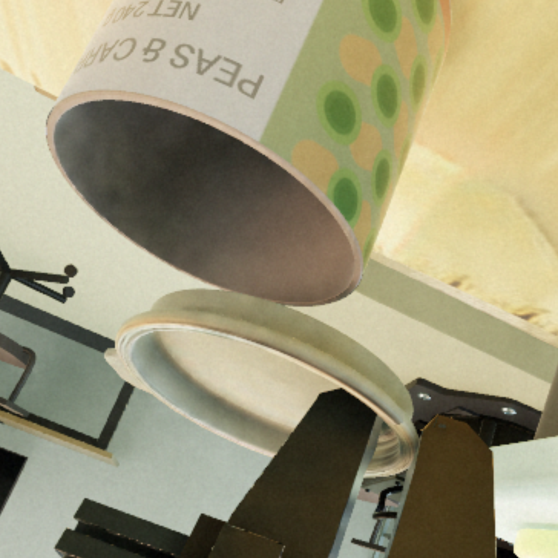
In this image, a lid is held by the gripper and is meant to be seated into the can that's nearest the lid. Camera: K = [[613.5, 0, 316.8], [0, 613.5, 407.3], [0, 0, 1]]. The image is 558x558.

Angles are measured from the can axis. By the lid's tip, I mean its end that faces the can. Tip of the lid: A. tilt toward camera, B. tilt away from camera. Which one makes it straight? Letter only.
A

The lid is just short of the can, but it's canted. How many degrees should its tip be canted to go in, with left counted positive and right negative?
+2°

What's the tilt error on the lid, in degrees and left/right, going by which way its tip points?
2° right

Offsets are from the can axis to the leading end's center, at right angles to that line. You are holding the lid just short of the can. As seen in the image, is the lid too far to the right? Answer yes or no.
Yes

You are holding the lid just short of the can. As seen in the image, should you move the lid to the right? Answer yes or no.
No

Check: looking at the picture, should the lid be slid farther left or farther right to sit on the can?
Farther left

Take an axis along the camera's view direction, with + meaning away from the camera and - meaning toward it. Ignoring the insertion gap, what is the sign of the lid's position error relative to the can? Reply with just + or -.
+
